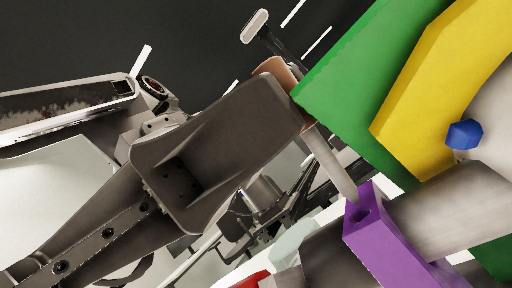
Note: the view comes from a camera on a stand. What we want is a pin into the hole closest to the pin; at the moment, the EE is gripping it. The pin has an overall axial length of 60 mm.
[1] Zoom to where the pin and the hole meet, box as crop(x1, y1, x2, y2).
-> crop(290, 120, 410, 240)
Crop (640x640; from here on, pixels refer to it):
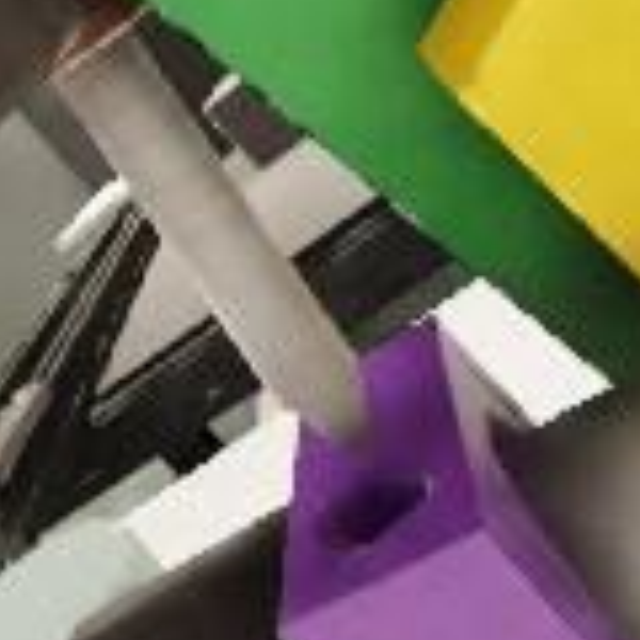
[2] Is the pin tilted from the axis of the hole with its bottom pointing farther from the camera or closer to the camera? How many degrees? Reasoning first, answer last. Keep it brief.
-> If it were straight, the pin would be seen about 71° from end-on
It's seen about 57° from end-on
Its upper end leans 71 - 57 = 14° closer to the camera, so its bottom points farther from the camera
Answer: farther, 14 degrees
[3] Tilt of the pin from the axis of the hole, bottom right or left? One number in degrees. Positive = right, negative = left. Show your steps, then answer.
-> Bottom at [359, 444]
30 mm back along its center line: [117, 91]
If it were straight, that would be at [67, 117]
The difference has a component of 50.6 px right
At about 14.47 px/mm, that's 50.6 / 14.47 = 3.5 mm
Its upper end leans asin(3.5 / 30) = 7° that way, so its bottom points left
Answer: -7
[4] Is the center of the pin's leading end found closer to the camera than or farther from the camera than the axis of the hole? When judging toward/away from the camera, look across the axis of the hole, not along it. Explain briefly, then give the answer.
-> Bottom at [359, 444], hole at [369, 503]
Gap along the axis ≈ 2.4 mm
Pushed straight in, it lands at [384, 472]
Its miss has a component of 16.3 px farther from the camera
Scale that way ≈ 6.25 px/mm
Offset = 16.3 / 6.25 = 2.6 mm
Answer: farther
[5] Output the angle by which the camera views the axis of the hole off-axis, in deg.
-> 69 degrees
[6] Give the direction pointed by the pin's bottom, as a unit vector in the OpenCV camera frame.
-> [0.58, 0.81, 0.08]
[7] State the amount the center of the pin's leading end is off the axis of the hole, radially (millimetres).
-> 3.4 mm
